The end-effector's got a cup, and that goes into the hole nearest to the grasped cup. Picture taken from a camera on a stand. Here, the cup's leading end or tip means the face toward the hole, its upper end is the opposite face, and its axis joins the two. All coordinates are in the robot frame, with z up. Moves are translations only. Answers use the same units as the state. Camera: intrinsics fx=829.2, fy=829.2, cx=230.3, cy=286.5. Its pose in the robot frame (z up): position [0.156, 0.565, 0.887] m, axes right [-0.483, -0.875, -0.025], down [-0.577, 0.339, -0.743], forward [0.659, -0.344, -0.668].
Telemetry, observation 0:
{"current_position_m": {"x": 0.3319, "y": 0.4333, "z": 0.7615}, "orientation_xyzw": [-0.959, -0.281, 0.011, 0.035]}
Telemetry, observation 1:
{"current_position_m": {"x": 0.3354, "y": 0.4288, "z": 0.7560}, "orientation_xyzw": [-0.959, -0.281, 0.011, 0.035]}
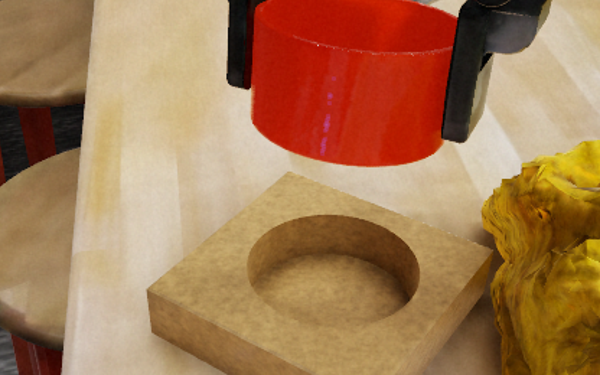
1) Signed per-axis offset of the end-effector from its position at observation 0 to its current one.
{"x": 0.0035, "y": -0.0045, "z": -0.0055}
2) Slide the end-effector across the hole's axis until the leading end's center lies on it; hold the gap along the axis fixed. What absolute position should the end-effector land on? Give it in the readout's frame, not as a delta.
{"x": 0.3392, "y": 0.4273, "z": 0.7560}
